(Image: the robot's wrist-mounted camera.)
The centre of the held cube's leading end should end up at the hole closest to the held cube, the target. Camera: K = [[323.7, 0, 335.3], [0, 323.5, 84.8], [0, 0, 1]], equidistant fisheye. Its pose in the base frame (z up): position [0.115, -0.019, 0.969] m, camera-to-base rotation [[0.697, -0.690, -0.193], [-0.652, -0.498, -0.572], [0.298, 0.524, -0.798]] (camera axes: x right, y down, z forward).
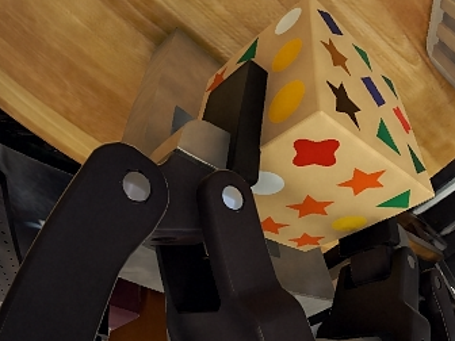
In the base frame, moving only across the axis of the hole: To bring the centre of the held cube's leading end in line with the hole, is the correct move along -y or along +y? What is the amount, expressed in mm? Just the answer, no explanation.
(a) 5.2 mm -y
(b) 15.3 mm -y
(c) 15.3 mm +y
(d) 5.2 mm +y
a
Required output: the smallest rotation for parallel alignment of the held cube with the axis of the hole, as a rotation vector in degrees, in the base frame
[2, 13, -5]
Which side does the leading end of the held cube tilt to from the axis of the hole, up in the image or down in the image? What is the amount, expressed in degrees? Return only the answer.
up, 4°
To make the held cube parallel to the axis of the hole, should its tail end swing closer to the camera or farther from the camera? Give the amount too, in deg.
farther, 14°
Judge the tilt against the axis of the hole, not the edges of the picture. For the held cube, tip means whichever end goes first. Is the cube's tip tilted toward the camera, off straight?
No.
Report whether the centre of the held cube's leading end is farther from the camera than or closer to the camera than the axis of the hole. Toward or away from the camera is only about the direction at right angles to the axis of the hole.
closer
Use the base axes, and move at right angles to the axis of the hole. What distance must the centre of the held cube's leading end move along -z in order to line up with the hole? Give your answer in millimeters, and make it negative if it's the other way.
+10.5
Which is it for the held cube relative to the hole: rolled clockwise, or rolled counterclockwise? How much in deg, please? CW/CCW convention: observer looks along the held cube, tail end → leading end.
clockwise, 1°
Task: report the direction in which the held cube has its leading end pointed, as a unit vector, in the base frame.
[-0.97, 0.05, -0.23]
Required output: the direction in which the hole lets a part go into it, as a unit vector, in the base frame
[-0.99, 0.14, 0.00]
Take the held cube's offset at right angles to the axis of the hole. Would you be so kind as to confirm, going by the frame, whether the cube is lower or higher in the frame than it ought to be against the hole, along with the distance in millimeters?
Lower, 2.5 mm
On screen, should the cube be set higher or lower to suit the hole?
higher
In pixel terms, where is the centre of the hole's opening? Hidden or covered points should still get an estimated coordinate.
(223, 181)
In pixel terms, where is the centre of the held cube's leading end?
(251, 167)
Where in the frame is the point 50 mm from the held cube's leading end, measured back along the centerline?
(354, 103)
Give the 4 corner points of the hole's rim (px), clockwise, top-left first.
(175, 103), (261, 164), (281, 259), (162, 208)
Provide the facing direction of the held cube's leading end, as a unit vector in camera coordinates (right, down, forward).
[-0.78, 0.53, 0.34]
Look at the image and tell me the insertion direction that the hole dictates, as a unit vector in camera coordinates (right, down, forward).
[-0.78, 0.62, 0.11]
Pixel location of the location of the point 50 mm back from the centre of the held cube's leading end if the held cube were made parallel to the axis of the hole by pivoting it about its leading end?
(353, 89)
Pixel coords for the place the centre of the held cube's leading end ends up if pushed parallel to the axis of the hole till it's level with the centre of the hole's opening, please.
(216, 194)
